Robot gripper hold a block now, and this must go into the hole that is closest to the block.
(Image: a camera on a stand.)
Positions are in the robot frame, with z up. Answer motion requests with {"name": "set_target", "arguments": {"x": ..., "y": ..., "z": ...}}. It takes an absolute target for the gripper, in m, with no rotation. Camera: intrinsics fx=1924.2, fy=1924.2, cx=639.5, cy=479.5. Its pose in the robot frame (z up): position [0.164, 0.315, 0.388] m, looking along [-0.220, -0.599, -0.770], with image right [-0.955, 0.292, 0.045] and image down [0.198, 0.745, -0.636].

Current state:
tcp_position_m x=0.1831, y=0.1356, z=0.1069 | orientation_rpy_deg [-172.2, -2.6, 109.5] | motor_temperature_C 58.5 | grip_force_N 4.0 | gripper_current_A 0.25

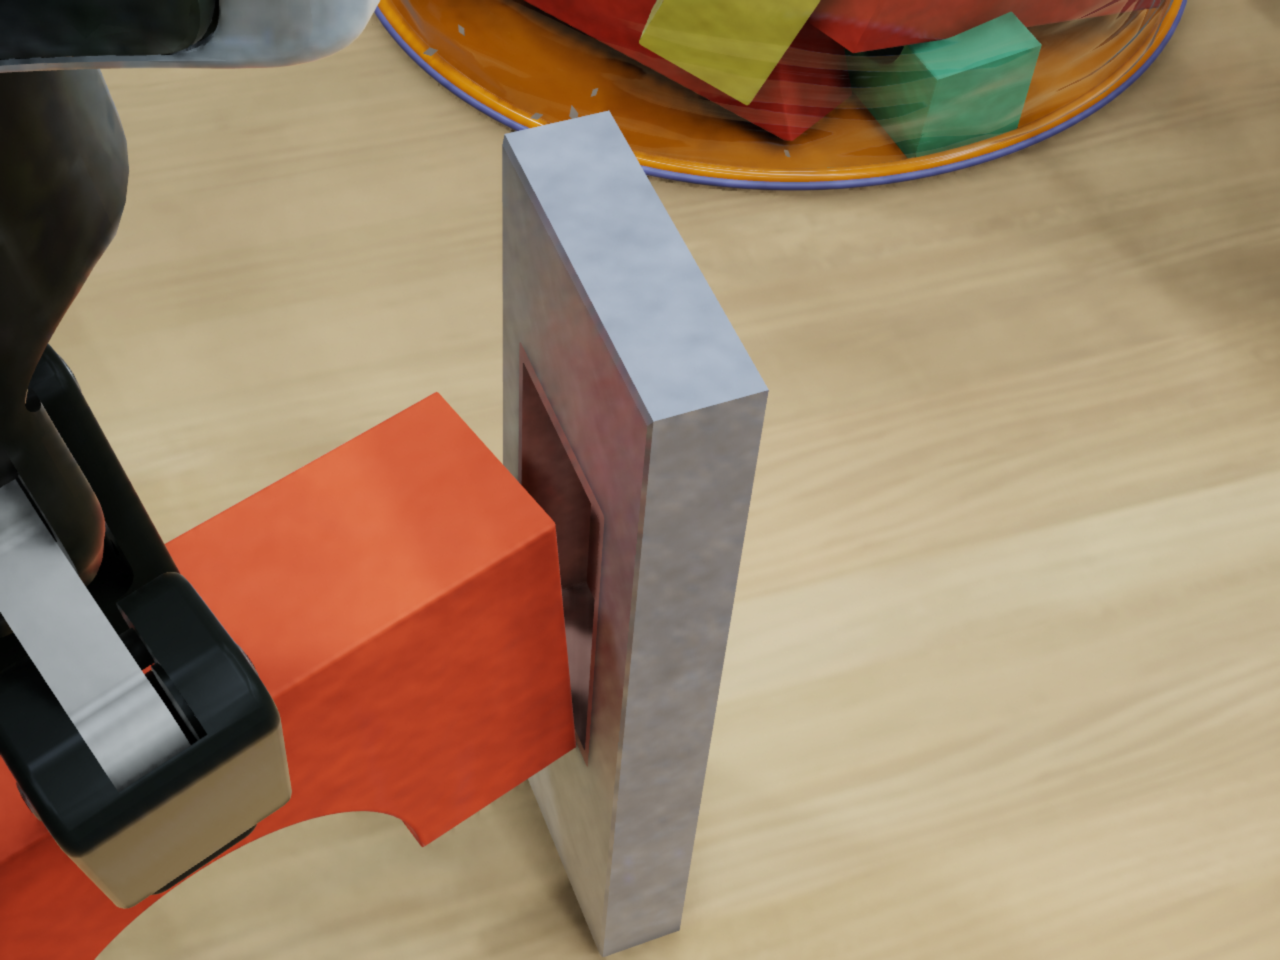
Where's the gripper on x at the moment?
0.1831 m

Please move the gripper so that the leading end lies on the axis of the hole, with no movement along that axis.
{"name": "set_target", "arguments": {"x": 0.1831, "y": 0.1355, "z": 0.1066}}
